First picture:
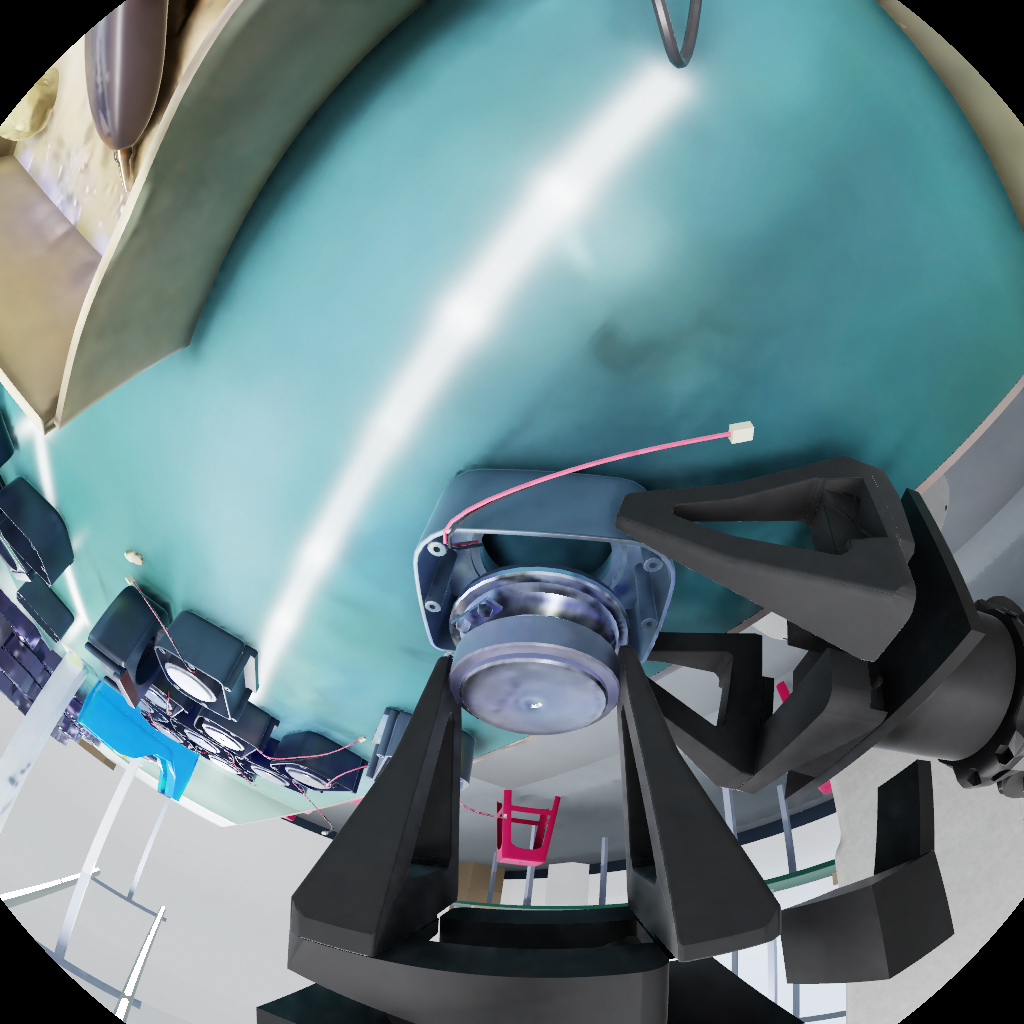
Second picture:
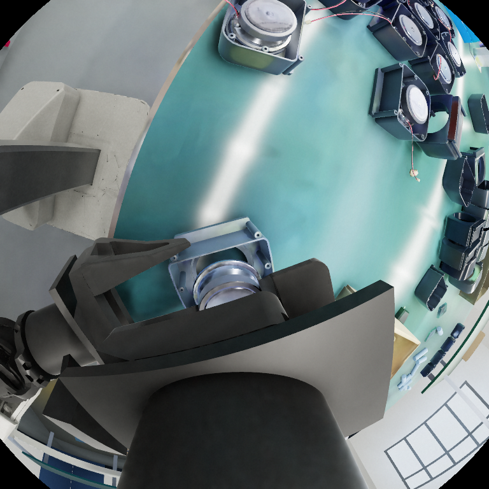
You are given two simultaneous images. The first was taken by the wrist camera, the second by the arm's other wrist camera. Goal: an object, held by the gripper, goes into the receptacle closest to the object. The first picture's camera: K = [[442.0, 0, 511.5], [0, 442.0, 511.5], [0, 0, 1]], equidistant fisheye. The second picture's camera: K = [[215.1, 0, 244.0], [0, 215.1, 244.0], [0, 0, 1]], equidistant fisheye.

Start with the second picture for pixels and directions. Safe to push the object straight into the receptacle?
Yes. It's lined up and straight, so slide it straight in.
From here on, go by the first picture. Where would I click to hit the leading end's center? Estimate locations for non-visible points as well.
(539, 628)
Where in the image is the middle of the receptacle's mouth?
(541, 607)
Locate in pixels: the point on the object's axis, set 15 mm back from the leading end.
(535, 669)
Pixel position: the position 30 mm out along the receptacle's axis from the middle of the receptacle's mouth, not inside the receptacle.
(533, 690)
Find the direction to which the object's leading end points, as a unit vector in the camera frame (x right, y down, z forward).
[0.11, -0.56, 0.82]
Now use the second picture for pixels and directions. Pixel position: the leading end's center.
(227, 289)
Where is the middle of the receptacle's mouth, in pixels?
(226, 283)
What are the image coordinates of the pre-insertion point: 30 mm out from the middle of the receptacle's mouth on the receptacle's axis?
(232, 306)
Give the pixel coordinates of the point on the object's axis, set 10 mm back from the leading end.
(229, 297)
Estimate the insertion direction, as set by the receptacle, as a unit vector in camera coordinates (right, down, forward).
[-0.21, -0.36, 0.91]
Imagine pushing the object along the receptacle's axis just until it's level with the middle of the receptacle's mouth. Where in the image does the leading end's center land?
(226, 283)
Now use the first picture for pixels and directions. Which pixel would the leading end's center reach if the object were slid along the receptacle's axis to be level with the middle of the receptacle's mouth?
(541, 607)
